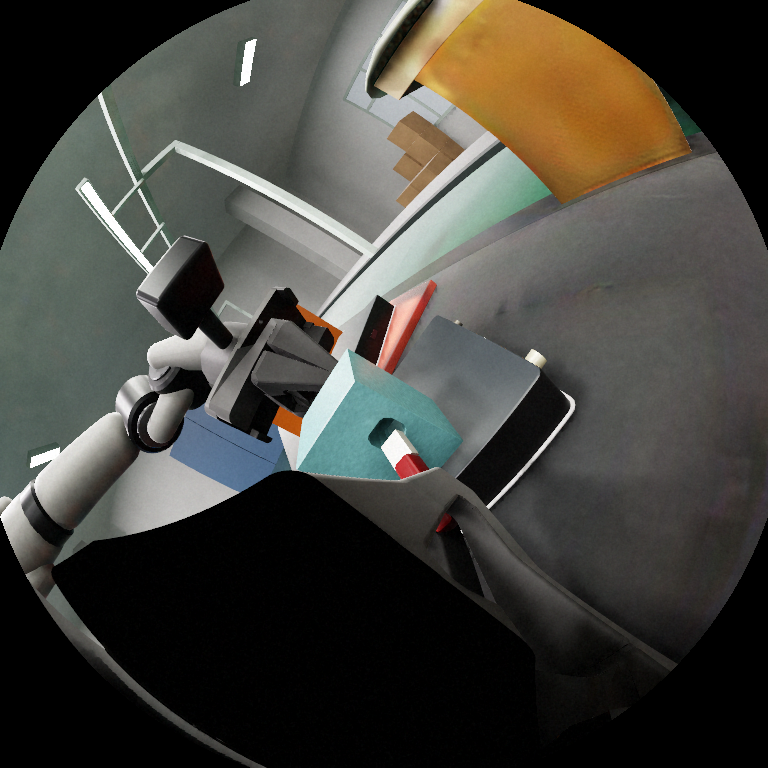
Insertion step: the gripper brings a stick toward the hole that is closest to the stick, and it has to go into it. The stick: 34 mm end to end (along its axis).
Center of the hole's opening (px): [387, 434]
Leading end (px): [391, 439]
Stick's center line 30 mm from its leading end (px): [443, 514]
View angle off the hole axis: 34.8°
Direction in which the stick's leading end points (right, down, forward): [-0.43, -0.53, 0.73]
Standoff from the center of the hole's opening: 4.2 mm
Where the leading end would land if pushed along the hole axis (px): [388, 432]
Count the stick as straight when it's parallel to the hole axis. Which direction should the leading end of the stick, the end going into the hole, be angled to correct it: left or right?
right
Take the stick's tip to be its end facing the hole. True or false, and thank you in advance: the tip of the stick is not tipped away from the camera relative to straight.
True
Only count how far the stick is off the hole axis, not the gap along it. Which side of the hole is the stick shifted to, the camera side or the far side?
The camera side, 0.6 mm.
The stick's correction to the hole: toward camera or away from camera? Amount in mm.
Away from camera, 0.6 mm.
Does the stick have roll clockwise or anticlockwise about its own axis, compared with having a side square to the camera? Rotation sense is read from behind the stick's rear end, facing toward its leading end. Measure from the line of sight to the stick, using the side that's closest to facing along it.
Anticlockwise
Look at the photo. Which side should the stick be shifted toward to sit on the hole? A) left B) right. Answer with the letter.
A
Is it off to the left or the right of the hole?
right
